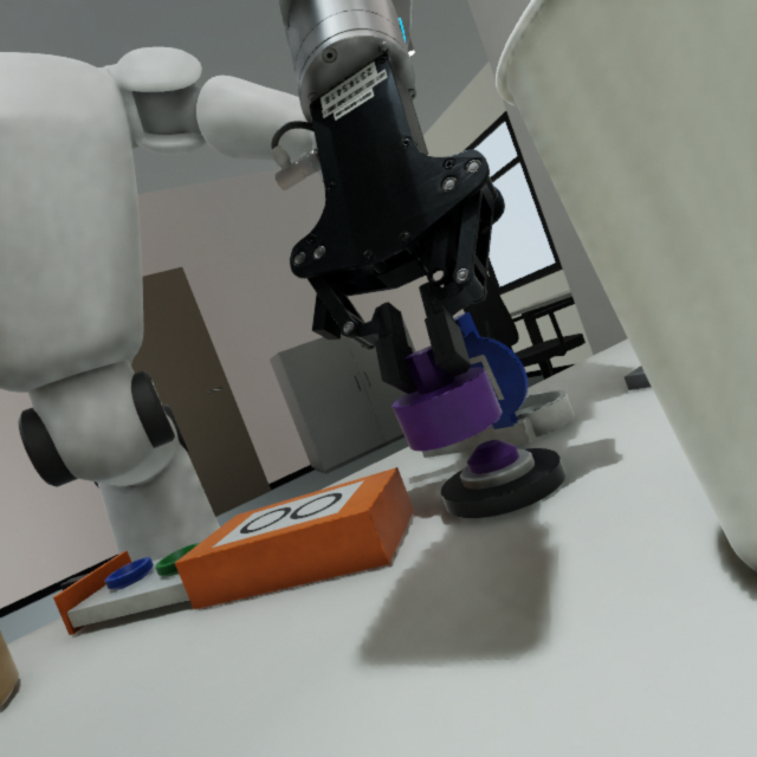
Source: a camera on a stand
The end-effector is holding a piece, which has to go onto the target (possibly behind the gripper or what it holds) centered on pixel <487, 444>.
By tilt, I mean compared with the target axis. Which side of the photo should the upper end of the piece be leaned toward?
The right.
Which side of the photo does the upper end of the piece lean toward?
The left.
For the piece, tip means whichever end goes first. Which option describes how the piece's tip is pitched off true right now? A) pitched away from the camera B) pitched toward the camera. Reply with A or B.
A
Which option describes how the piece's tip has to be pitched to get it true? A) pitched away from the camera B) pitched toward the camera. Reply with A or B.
B
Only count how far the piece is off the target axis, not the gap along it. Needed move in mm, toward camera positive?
-2.9 mm
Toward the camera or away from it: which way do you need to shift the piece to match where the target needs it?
Away
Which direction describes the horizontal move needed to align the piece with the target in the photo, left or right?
Right
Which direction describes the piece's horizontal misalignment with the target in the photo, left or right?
Left
